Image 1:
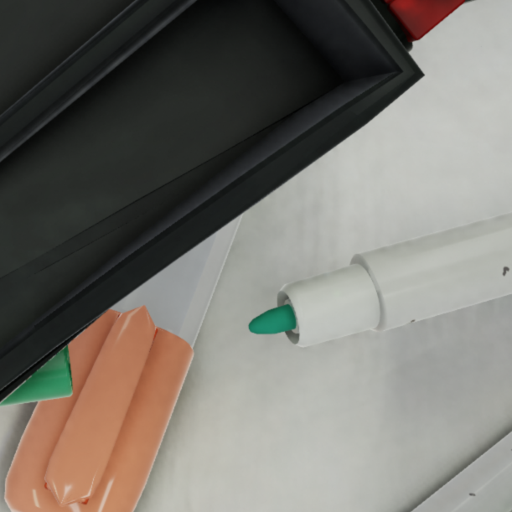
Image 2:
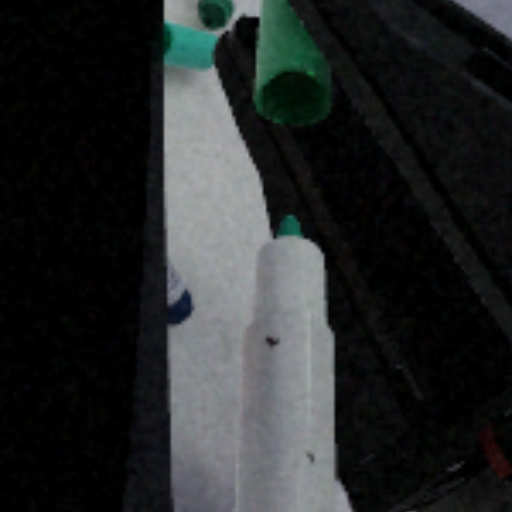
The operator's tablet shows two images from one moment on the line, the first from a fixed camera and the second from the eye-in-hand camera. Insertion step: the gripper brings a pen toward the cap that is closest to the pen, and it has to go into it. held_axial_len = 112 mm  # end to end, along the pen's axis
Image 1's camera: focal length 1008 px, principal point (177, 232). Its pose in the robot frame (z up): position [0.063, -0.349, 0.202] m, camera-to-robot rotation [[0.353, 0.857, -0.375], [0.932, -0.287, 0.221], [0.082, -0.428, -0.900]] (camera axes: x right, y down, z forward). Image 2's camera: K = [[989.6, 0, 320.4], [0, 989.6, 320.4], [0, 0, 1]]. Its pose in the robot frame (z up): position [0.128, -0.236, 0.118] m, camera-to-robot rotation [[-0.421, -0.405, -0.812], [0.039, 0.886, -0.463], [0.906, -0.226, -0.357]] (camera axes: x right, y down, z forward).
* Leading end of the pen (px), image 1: (248, 328)
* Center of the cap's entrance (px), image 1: (67, 355)
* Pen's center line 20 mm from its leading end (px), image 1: (376, 292)
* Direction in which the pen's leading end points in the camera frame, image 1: [-0.95, 0.24, -0.22]
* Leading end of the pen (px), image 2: (290, 216)
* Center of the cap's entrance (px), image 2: (293, 98)
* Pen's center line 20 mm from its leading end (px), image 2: (288, 343)
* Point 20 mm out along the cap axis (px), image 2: (291, 187)
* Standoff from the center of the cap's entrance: 25.7 mm
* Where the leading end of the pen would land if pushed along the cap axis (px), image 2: (293, 99)
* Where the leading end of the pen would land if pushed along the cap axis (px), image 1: (67, 354)

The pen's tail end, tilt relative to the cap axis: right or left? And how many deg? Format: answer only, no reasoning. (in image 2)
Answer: 1° right

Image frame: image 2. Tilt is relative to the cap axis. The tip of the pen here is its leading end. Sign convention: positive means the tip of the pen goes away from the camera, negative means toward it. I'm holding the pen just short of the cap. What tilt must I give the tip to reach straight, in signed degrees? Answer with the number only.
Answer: 10

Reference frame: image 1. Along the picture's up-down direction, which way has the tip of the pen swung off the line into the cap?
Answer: Downward

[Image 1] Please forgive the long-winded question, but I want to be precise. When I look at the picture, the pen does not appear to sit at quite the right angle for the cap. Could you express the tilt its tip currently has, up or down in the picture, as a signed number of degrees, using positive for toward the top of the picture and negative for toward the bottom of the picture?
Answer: -7°

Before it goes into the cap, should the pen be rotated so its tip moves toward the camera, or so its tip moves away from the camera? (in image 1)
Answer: It should be rotated so its tip moves away from the camera.

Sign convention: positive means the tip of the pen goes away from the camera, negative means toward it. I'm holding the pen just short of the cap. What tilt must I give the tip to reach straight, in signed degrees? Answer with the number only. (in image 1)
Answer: 7
